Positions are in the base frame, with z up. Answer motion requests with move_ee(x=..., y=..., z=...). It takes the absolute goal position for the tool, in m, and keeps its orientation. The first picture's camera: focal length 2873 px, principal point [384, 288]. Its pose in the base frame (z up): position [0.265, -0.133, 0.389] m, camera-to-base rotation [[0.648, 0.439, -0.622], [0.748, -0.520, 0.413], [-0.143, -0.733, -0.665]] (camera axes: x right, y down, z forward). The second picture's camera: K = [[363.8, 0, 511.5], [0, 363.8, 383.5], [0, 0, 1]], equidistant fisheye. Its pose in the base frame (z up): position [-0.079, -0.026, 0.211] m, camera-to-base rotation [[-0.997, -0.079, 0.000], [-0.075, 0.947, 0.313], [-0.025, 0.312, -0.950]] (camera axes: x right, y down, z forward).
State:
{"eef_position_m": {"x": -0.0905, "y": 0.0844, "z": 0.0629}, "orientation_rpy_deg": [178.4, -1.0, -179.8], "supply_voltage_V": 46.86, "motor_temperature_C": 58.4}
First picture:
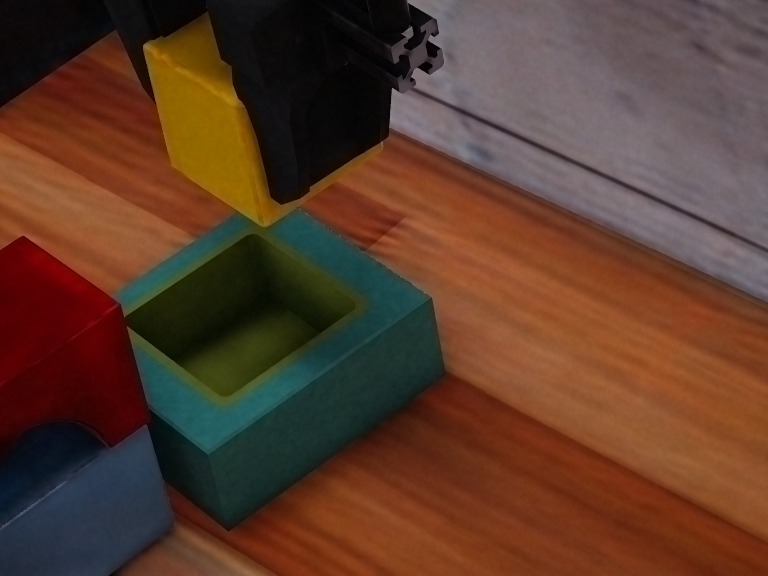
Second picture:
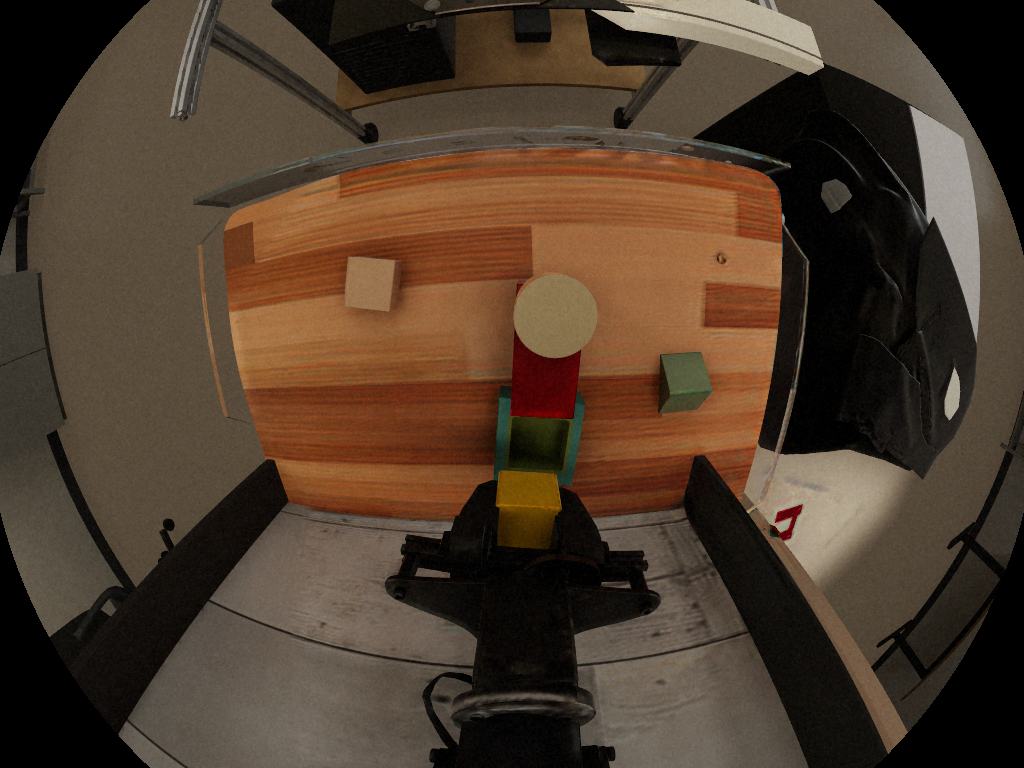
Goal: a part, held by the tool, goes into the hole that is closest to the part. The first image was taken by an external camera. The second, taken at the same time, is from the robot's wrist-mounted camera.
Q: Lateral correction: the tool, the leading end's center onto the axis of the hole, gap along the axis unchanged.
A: move_ee(x=-0.0972, y=0.0726, z=0.0629)
